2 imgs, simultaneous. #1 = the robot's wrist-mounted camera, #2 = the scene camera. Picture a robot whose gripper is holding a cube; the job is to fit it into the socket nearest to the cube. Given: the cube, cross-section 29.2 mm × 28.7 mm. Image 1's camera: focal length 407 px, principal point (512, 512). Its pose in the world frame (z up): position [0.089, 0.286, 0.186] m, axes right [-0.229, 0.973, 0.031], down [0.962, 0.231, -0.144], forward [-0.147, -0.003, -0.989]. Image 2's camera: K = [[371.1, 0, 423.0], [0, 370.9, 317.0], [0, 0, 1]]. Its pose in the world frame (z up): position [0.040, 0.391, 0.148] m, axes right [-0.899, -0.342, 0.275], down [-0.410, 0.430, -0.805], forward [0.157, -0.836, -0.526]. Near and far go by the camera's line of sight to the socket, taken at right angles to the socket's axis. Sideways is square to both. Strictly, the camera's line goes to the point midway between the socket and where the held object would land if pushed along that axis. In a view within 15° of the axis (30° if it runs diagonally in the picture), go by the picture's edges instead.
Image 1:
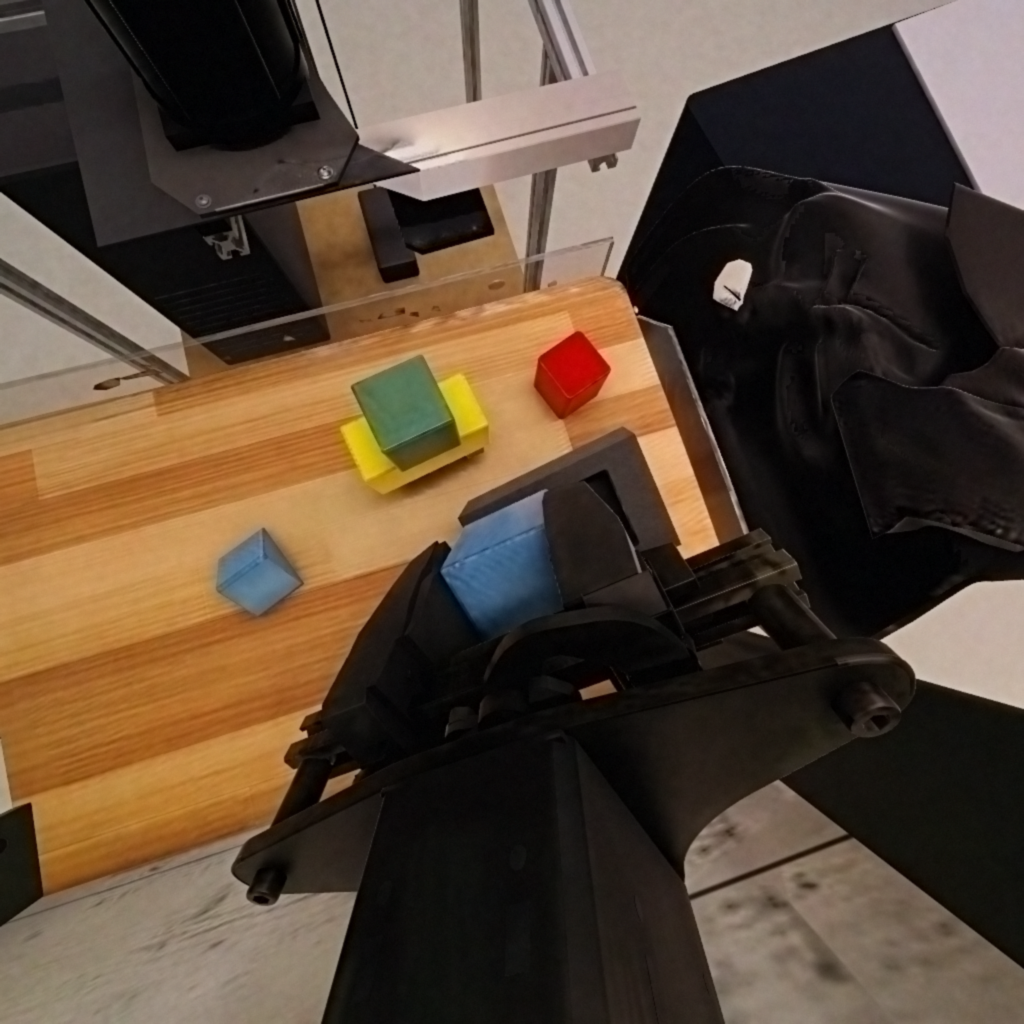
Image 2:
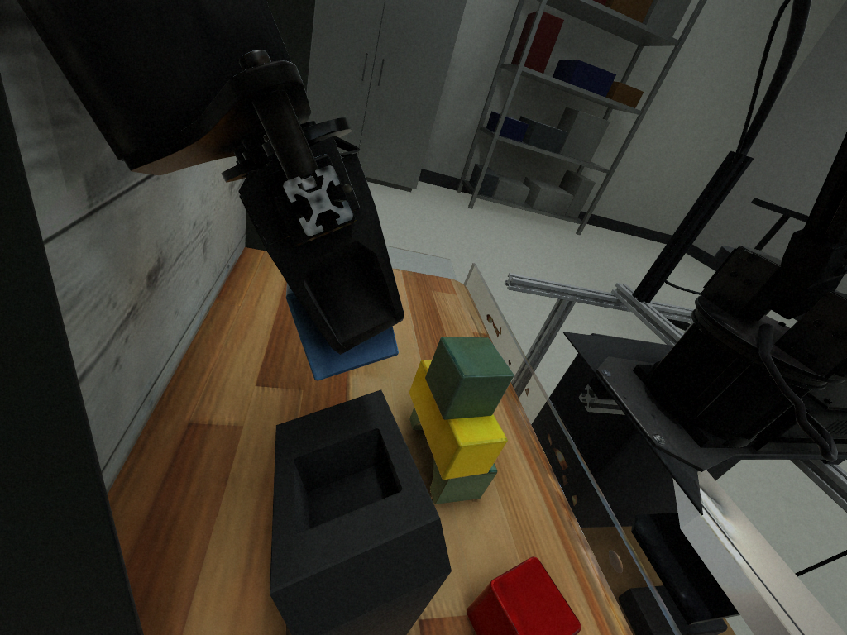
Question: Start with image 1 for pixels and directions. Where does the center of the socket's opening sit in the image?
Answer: (583, 525)
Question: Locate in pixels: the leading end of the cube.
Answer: (525, 546)
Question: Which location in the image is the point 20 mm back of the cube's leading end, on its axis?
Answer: (520, 577)
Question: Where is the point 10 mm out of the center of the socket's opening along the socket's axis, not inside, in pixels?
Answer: (585, 534)
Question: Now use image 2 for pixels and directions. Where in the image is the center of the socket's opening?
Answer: (343, 473)
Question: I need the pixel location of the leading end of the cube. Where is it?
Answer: (352, 351)
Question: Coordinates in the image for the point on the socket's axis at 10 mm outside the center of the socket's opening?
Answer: (336, 451)
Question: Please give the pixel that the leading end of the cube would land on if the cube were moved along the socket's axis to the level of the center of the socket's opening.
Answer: (374, 430)
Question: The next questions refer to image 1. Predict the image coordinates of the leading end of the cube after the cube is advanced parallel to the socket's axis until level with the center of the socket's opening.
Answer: (529, 510)
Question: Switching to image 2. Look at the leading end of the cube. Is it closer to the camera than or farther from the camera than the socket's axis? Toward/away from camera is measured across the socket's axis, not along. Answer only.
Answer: Farther
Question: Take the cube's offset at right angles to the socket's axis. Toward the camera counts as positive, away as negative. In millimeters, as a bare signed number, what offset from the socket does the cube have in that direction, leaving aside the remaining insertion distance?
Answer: -16.1
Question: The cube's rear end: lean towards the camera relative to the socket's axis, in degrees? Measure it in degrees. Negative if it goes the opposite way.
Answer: -1
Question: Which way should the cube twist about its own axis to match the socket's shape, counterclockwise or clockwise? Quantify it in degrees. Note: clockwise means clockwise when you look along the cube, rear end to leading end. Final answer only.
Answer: 1° counterclockwise
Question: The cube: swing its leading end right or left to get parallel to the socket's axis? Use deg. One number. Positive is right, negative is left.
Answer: 0
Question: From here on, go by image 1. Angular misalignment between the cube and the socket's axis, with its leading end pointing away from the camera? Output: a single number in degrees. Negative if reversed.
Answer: -1
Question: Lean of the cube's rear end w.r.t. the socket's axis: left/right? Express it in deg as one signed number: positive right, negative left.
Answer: -1
